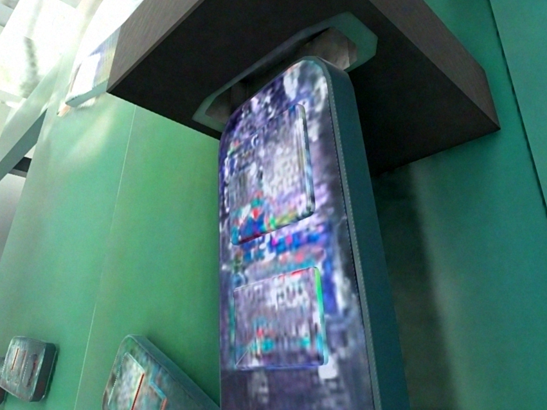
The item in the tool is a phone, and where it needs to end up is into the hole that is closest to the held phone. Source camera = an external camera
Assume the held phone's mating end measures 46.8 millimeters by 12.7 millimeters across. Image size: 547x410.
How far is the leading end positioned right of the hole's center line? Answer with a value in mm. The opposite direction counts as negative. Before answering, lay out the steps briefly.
Leading end at [275, 90], hole at [275, 85]
Gap along the axis ≈ 2.5 mm
Pushed straight in, it lands at [275, 83]
Its miss has a component of 0.8 px right
Scale that way ≈ 3.71 px/mm
Offset = 0.8 / 3.71 = 0.2 mm
So: 0.2
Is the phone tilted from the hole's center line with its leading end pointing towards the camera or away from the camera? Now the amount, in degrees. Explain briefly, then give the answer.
Leading end at [275, 90]
50 mm back along its center line: [291, 283]
If it were straight, that would be at [274, 282]
The difference has a component of 2.3 px away from the camera
At about 0.88 px/mm, that's 2.3 / 0.88 = 2.6 mm
Its rear end leans asin(2.6 / 50) = 3° that way, so its leading end points towards the camera
So: Towards, 3 degrees
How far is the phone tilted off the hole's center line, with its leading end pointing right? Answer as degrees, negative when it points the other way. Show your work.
Leading end at [275, 90]
50 mm back along its center line: [291, 283]
If it were straight, that would be at [274, 282]
The difference has a component of 17.4 px right
At about 4.64 px/mm, that's 17.4 / 4.64 = 3.8 mm
Its rear end leans asin(3.8 / 50) = 4° that way, so its leading end points left
So: -4
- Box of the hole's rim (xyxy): [205, 29, 357, 126]
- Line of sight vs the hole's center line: 53 degrees
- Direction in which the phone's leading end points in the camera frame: [-0.09, -0.91, 0.40]
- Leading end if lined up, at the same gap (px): [274, 92]
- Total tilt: 5 degrees
